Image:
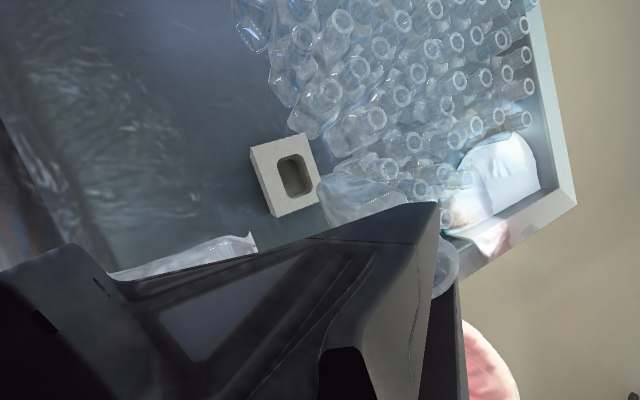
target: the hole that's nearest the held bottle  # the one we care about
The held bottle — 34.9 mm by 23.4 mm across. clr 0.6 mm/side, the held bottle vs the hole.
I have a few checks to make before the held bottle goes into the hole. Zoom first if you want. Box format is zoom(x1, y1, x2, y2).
zoom(240, 120, 390, 270)
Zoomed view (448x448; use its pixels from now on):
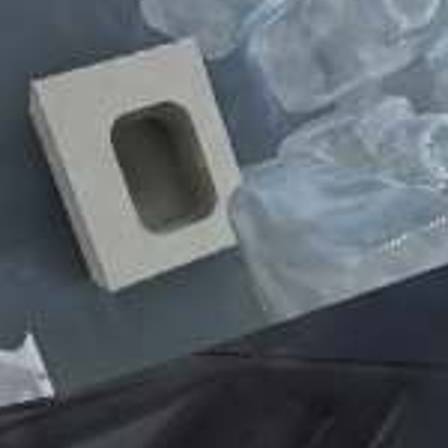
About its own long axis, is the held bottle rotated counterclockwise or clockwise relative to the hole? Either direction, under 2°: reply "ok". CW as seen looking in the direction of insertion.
counterclockwise
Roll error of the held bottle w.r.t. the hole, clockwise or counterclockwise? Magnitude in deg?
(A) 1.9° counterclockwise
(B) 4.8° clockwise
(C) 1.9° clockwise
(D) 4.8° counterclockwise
D
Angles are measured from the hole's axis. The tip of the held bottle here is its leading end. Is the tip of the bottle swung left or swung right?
It's swung right.
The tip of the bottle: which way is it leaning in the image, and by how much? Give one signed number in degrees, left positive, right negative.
-5.6°
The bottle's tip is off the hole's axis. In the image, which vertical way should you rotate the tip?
Down
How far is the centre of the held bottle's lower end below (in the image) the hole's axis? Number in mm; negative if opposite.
20.4
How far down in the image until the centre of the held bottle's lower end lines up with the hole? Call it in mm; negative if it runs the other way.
-20.4
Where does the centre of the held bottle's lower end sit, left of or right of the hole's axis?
right
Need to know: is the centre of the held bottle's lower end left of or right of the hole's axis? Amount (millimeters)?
right, 14.8 mm
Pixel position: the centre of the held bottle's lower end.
(296, 244)
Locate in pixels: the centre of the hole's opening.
(165, 167)
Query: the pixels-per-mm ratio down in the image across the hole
3.5
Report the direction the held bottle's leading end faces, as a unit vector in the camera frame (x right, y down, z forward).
[-0.21, -0.22, 0.95]
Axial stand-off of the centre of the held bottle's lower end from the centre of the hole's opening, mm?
Hard to tell from nearly end-on: about 52 to 72 mm. A side view would settle it.
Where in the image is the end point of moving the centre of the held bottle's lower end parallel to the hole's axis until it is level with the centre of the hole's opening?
(214, 238)
